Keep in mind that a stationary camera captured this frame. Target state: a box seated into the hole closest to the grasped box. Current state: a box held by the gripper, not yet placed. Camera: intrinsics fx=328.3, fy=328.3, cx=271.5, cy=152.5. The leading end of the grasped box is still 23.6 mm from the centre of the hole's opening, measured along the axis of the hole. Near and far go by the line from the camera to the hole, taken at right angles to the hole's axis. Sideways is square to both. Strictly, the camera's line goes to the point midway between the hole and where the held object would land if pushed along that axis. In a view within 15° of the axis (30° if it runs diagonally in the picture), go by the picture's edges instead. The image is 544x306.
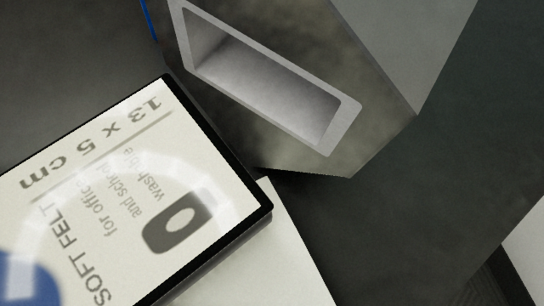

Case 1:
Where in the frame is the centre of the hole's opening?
x=256, y=83
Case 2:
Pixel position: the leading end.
x=224, y=150
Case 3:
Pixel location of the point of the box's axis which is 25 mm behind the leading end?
x=156, y=198
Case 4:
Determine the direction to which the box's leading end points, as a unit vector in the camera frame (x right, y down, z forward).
[0.79, -0.58, 0.21]
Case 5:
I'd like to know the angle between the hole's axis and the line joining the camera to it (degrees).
61
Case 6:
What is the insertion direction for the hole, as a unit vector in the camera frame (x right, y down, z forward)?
[0.54, -0.76, 0.36]
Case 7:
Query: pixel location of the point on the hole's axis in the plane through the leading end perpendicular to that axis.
x=213, y=136
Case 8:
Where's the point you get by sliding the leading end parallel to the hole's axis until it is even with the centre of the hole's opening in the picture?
x=265, y=97
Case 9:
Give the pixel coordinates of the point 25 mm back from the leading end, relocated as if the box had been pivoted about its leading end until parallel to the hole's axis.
x=173, y=215
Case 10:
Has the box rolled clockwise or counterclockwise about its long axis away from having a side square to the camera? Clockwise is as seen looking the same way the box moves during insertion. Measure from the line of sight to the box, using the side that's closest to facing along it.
counterclockwise
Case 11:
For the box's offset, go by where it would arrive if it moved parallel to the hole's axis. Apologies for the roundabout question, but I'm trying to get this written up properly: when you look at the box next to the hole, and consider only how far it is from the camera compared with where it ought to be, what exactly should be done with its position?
Move it closer to the camera
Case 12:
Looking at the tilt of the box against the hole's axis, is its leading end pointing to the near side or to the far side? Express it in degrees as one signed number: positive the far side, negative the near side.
-11
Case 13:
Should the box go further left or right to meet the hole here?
left
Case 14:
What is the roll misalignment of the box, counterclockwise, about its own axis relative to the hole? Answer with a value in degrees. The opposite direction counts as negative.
1
